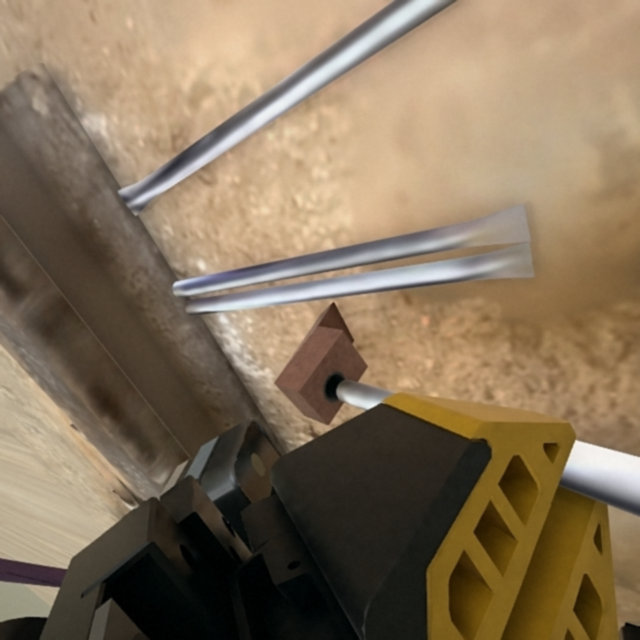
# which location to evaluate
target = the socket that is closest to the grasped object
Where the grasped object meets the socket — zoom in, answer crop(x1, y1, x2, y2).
crop(310, 330, 450, 470)
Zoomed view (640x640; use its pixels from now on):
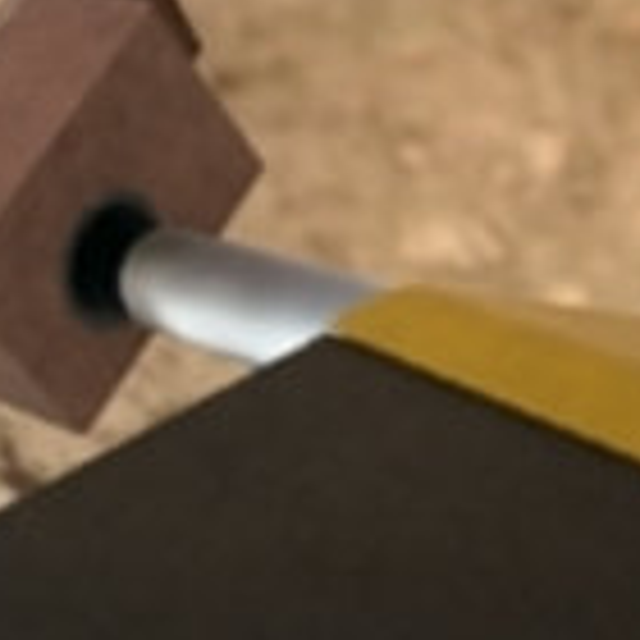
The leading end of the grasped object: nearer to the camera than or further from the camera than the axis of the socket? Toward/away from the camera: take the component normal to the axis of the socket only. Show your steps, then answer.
Leading end at (168, 279), socket at (114, 260)
Gap along the axis ≈ 10.6 mm
Pushed straight in, it lands at (101, 258)
Its miss has a component of 13.2 px nearer to the camera
Scale that way ≈ 6.22 px/mm
Offset = 13.2 / 6.22 = 2.1 mm
Answer: nearer
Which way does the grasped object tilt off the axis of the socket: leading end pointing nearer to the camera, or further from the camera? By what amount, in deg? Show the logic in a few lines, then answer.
Leading end at (168, 279)
30 mm back along its center line: (301, 322)
If it were straight, that would be at (384, 346)
The difference has a component of 70.1 px nearer to the camera
At about 6.47 px/mm, that's 70.1 / 6.47 = 10.8 mm
Its back end leans asin(10.8 / 30) = 21° that way, so its leading end points further from the camera
Answer: further, 21°
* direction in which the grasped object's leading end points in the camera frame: [-0.36, 0.01, 0.93]
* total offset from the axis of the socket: 2.1 mm
